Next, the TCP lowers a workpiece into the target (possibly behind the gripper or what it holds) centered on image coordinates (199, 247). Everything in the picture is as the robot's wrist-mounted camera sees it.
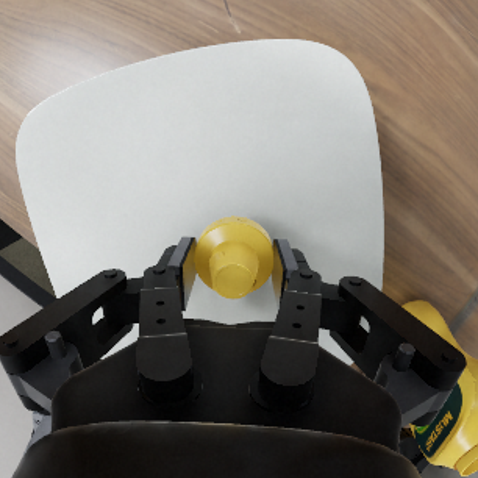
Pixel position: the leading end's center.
x=234, y=252

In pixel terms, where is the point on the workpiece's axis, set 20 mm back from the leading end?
x=233, y=269

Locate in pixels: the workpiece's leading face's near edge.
x=243, y=216

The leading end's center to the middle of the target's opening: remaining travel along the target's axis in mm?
5.9 mm

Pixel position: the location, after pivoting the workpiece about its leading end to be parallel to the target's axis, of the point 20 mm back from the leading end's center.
x=233, y=268

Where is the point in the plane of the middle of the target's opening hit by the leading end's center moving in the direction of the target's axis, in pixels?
x=234, y=248

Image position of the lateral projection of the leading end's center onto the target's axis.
x=198, y=251
